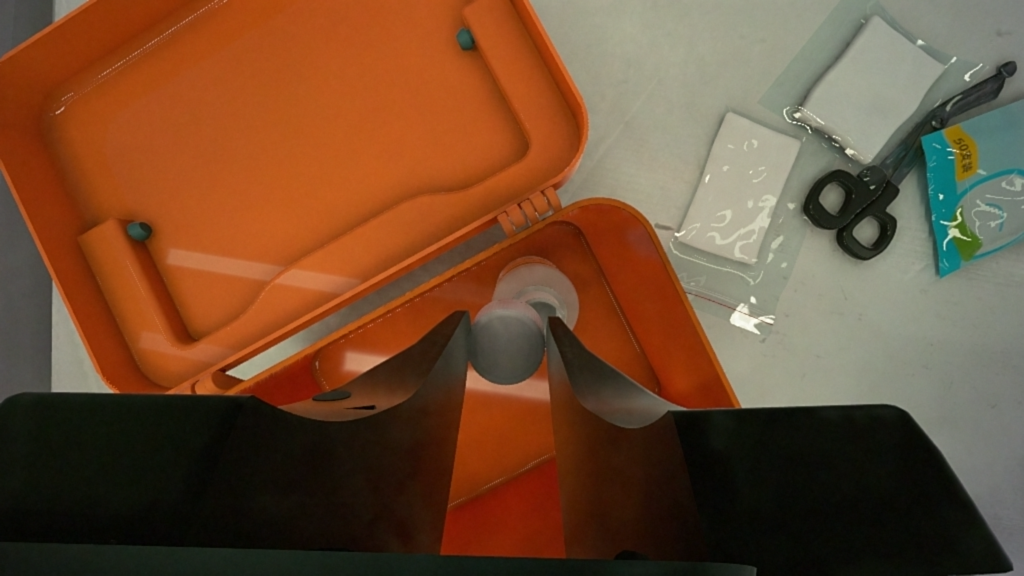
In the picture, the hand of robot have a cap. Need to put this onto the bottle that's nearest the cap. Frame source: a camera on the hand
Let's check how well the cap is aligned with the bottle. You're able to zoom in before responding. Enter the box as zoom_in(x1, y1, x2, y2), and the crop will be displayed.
zoom_in(400, 200, 610, 410)
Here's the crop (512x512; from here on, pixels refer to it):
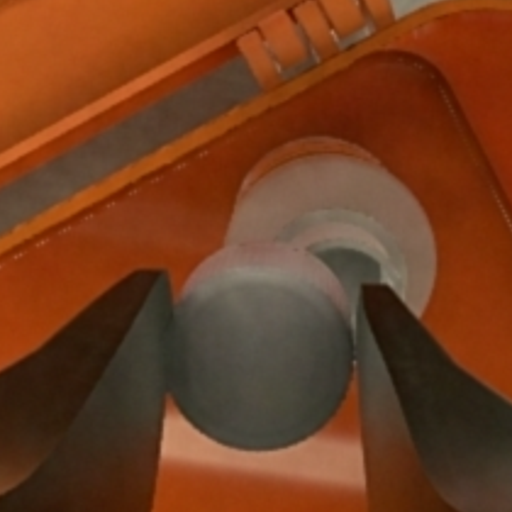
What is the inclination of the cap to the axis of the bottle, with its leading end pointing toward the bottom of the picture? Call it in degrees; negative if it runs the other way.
0.4
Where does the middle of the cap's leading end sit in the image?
[262, 326]
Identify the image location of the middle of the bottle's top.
[340, 302]
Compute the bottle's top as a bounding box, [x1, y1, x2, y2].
[275, 238, 404, 364]
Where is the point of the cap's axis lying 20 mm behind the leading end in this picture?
[257, 361]
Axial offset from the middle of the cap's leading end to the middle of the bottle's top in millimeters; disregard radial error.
Unclear when looking along the axis: about 9 to 28 mm. A look from the side would help.
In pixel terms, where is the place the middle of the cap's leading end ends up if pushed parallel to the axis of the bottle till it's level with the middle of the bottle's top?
[264, 300]
